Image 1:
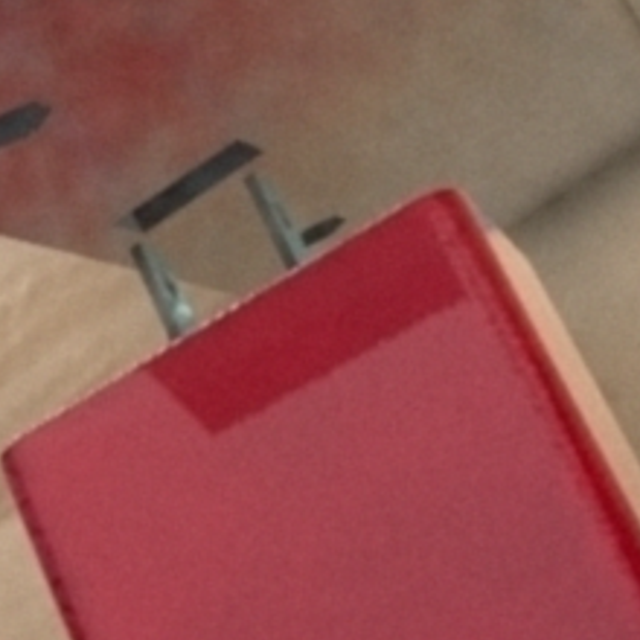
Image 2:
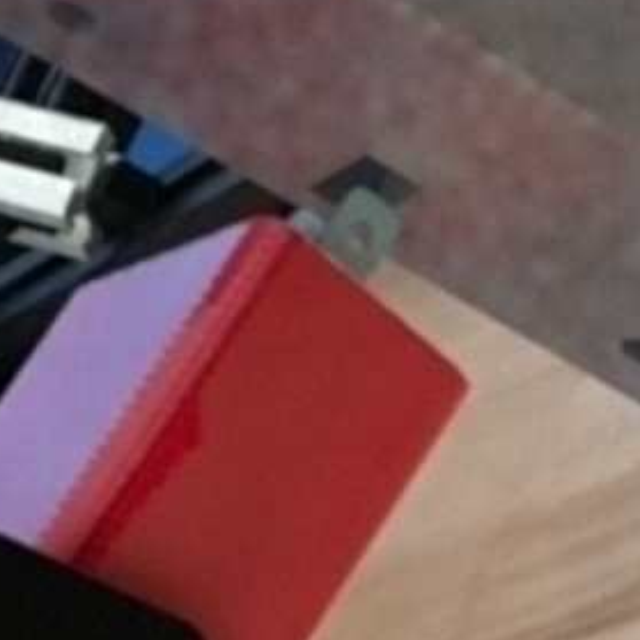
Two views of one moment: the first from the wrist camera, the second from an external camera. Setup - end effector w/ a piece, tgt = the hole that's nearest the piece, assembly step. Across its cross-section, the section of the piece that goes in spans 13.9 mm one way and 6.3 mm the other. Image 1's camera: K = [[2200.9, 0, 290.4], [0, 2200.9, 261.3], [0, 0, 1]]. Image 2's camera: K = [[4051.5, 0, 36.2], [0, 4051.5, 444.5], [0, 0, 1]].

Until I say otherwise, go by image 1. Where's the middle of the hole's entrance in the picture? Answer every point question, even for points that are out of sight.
(189, 187)

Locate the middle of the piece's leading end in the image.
(201, 215)

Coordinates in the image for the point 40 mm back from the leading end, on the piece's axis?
(377, 587)

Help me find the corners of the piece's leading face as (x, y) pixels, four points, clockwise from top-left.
(126, 243), (250, 166), (276, 188), (154, 262)

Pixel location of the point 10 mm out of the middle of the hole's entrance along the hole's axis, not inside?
(237, 276)

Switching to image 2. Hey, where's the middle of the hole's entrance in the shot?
(365, 189)

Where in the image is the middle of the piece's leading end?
(349, 213)

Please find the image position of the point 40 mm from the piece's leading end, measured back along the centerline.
(141, 526)

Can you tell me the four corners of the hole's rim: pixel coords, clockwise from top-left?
(306, 188), (366, 153), (427, 189), (365, 222)

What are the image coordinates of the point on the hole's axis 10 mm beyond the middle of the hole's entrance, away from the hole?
(328, 273)

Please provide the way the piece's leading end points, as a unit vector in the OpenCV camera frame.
[0.53, -0.78, 0.34]

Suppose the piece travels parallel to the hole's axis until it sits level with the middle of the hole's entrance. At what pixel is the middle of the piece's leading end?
(361, 187)

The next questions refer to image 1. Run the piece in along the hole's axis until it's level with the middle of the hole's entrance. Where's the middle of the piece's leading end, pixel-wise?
(186, 187)

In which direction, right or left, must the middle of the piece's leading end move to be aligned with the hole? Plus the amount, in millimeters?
right, 0.2 mm

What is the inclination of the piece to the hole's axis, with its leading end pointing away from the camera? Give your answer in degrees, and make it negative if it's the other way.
9

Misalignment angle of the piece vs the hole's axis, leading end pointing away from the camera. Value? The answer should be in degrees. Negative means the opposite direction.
9

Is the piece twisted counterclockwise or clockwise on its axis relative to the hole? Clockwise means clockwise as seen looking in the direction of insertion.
clockwise

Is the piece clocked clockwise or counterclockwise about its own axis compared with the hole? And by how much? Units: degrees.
clockwise, 4 degrees

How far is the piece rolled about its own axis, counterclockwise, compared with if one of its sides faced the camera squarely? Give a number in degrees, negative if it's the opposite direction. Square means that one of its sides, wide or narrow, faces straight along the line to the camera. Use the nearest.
14

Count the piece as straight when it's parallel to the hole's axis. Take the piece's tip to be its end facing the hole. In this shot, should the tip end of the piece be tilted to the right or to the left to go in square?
It should be tilted to the left.
